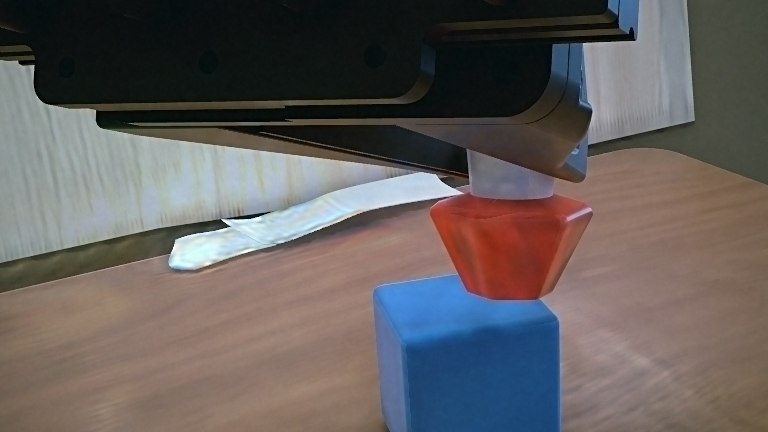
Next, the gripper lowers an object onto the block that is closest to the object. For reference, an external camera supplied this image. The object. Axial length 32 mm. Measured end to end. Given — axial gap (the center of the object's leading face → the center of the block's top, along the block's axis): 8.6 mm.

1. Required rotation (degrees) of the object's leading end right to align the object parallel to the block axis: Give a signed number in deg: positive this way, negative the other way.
3.1

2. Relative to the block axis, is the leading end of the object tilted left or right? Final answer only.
left

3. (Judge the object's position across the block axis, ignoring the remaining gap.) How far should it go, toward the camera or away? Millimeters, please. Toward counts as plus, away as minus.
-16.3 mm

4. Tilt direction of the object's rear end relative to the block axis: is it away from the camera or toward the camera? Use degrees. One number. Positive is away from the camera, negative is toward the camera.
11.7

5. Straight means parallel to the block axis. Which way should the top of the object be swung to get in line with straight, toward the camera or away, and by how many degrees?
Toward the camera, 11.7°

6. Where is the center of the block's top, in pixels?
(461, 299)

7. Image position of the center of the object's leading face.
(509, 292)

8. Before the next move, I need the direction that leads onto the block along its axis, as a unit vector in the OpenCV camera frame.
[0.07, 0.94, 0.34]

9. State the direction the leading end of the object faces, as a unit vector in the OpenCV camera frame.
[0.00, 0.99, 0.15]

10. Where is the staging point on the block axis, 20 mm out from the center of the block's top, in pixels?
(457, 203)

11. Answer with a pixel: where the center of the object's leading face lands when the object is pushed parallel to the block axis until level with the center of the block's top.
(510, 335)
